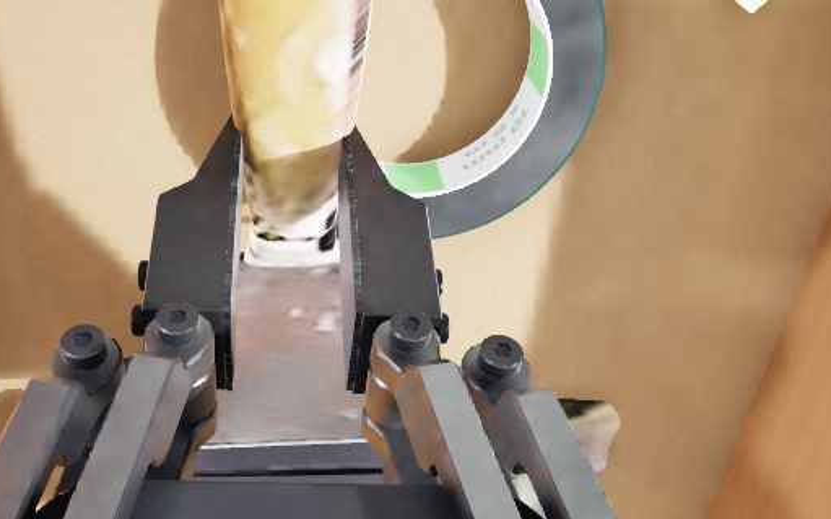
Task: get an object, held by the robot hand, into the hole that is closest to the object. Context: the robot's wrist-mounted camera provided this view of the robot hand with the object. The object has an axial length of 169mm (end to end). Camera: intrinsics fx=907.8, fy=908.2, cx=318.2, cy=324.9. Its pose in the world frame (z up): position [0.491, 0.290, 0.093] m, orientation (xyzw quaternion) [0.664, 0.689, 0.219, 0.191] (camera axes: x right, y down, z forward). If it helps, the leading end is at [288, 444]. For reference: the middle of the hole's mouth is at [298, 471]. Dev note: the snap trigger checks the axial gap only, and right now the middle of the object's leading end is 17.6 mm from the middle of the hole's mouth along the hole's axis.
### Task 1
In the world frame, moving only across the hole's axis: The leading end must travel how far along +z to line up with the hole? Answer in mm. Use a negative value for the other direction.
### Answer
-2.4

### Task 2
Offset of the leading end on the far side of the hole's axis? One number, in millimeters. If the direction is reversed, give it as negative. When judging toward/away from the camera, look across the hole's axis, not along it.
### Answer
-2.6

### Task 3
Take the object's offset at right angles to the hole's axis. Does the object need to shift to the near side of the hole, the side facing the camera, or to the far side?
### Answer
far

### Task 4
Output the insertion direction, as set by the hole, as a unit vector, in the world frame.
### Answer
[0.97, 0.02, -0.24]

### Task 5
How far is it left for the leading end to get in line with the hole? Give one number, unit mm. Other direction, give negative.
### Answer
-3.3

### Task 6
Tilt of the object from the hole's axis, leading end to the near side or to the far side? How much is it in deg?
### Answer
far side, 1.2 deg

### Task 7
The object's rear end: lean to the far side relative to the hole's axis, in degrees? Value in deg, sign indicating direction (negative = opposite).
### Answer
-1.2

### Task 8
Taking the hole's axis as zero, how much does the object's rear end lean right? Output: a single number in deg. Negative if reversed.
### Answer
-0.8

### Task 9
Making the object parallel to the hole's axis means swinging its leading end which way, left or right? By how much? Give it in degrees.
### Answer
left, 0.8 deg

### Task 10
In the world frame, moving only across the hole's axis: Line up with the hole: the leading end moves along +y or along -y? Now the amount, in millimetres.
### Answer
+y, 3.4 mm

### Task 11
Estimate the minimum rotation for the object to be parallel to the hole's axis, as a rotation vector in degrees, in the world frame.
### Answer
[0, -1, -1]

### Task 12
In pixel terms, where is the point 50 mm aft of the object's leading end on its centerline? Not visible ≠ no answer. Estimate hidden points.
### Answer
[288, 331]

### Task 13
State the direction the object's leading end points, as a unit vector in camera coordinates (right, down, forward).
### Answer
[-0.02, 0.66, 0.75]

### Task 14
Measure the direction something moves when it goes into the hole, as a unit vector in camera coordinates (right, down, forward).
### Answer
[-0.04, 0.67, 0.74]

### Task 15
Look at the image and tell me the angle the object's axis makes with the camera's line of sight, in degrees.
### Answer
33.6 deg

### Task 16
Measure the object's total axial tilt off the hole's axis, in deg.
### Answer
1.4 deg
